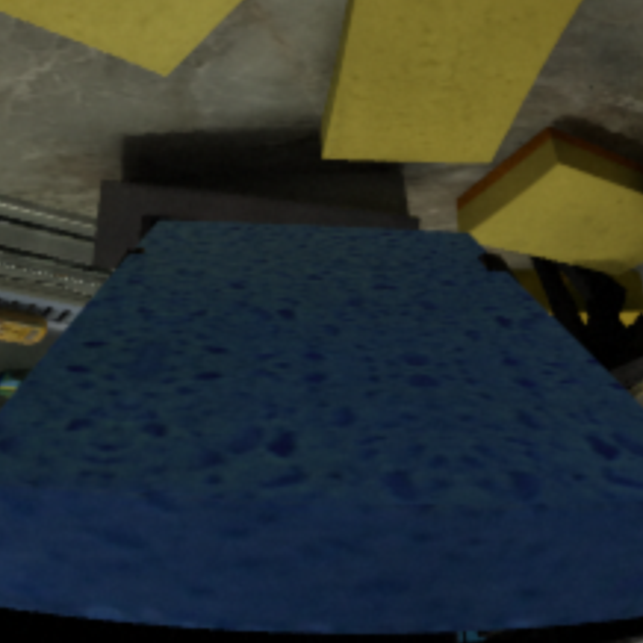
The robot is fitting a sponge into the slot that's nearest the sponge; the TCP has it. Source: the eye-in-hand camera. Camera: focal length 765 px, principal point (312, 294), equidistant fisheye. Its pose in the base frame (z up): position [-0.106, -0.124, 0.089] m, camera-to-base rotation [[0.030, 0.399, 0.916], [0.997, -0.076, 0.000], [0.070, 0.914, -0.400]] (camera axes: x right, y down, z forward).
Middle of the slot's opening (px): (238, 248)
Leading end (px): (313, 256)
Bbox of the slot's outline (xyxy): [137, 213, 342, 283]
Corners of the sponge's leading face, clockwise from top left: (157, 219), (470, 231), (464, 293), (158, 281)
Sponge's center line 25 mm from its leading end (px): (316, 284)
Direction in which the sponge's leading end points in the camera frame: [-0.02, -0.29, 0.96]
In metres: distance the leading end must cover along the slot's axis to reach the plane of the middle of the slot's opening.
Can't tell exactly when looking along the axis: probably 0.0940 to 0.1240 m. A side view would help.
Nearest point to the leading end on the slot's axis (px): (199, 267)
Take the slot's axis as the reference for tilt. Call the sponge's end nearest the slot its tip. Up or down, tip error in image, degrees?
Up 11°
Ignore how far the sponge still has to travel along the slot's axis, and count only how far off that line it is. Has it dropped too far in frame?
No
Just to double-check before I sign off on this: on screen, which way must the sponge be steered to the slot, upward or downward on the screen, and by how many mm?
Downward, 2.7 mm
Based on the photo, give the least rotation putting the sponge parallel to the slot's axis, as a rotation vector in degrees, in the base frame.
[0, -11, 0]
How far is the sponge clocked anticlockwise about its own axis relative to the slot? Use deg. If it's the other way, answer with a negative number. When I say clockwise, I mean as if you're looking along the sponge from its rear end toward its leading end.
5
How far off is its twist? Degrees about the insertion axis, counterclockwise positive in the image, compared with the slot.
+5
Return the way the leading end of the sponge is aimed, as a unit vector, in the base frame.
[0.76, 0.00, -0.65]
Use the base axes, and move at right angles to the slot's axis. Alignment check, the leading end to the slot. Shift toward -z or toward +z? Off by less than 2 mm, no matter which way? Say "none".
none
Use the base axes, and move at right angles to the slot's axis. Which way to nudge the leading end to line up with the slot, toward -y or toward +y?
-y
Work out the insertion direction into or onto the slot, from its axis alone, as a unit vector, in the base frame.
[0.87, 0.00, -0.49]
